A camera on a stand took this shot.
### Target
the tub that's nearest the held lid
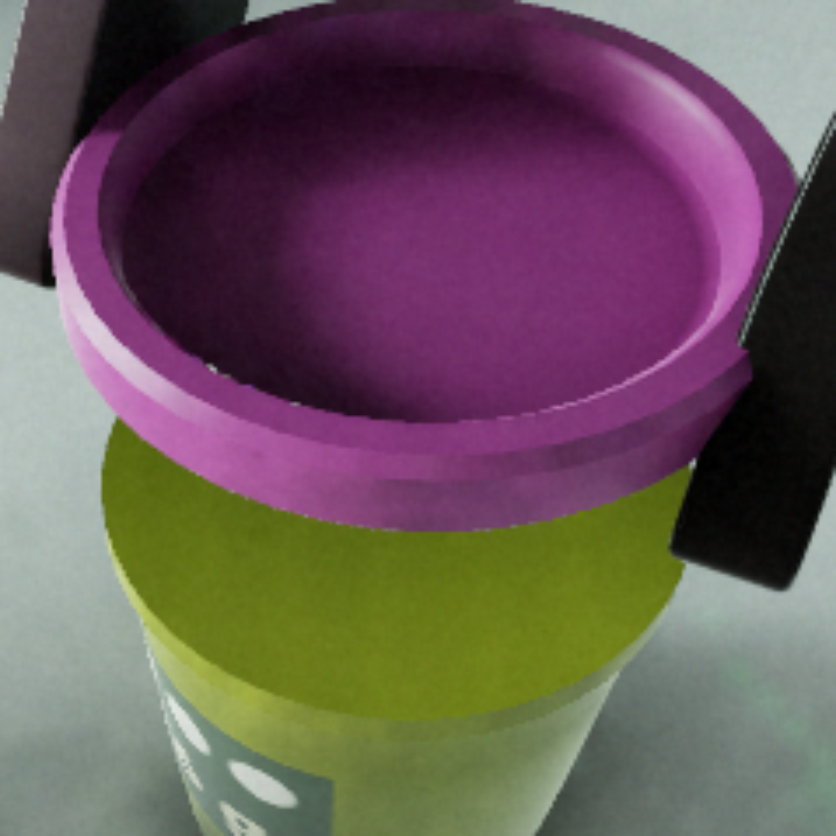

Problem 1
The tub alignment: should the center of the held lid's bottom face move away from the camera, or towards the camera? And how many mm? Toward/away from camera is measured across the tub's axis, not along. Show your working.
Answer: Leading end at [405, 252], tub at [385, 463]
Gap along the axis ≈ 20.4 mm
Pushed straight on, it lands at [397, 445]
Its miss has a component of 18.9 px away from the camera
Scale that way ≈ 9.17 px/mm
Offset = 18.9 / 9.17 = 2.1 mm
Answer: Towards, 2.1 mm

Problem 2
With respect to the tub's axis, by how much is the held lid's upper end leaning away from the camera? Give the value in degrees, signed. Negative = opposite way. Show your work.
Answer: Leading end at [405, 252]
10 mm back along its center line: [413, 138]
If it were straight, that would be at [410, 136]
The difference has a component of 2.5 px towards the camera
At about 8.78 px/mm, that's 2.5 / 8.78 = 0.3 mm
Its upper end leans asin(0.3 / 10) = 2° that way, so its leading end points away from the camera
Answer: -2

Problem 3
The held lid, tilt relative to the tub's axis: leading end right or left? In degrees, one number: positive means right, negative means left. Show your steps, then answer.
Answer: Leading end at [405, 252]
10 mm back along its center line: [413, 138]
If it were straight, that would be at [410, 136]
The difference has a component of 2.6 px right
At about 15.53 px/mm, that's 2.6 / 15.53 = 0.2 mm
Its upper end leans asin(0.2 / 10) = 1° that way, so its leading end points left
Answer: -1

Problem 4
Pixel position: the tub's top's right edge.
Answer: [699, 480]

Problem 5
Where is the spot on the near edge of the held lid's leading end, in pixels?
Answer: [396, 536]

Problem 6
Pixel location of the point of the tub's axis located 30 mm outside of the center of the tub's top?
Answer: [396, 160]

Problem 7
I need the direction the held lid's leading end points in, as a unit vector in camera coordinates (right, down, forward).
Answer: [0.12, 0.70, 0.71]

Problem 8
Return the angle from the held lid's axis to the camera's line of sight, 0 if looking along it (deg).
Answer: 49°

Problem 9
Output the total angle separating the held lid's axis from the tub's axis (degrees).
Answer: 2°

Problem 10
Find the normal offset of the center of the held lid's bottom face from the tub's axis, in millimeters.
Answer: 2.2 mm
